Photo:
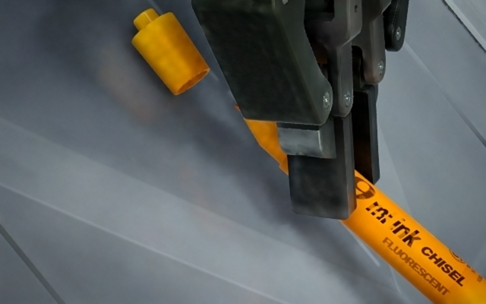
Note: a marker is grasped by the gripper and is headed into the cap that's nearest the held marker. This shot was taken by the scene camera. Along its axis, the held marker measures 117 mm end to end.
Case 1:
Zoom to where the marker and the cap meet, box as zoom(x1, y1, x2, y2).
zoom(140, 30, 290, 180)
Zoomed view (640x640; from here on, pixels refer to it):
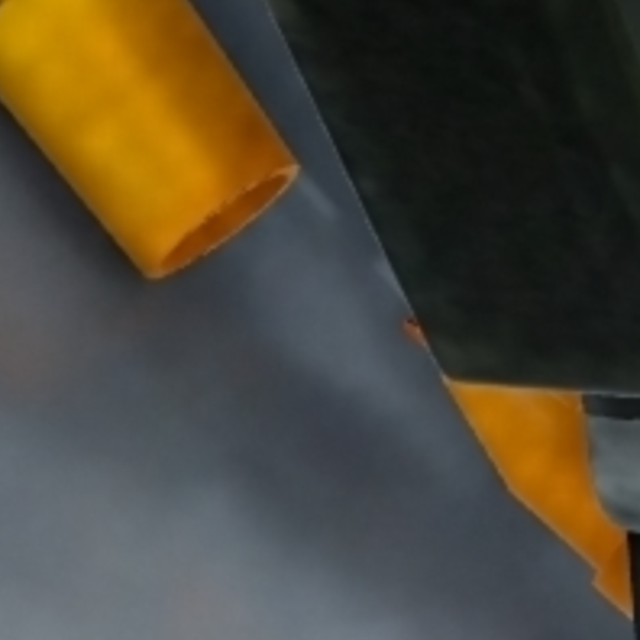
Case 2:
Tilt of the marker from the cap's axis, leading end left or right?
Left
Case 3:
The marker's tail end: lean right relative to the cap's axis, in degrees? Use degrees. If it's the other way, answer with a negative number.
+12
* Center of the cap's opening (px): x=223, y=222
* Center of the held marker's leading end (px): x=417, y=310
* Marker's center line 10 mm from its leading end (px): x=507, y=387
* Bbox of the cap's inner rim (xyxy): [158, 173, 288, 272]
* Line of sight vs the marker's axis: 83°
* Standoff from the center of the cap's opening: 16 mm
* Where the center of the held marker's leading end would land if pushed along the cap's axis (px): x=304, y=158
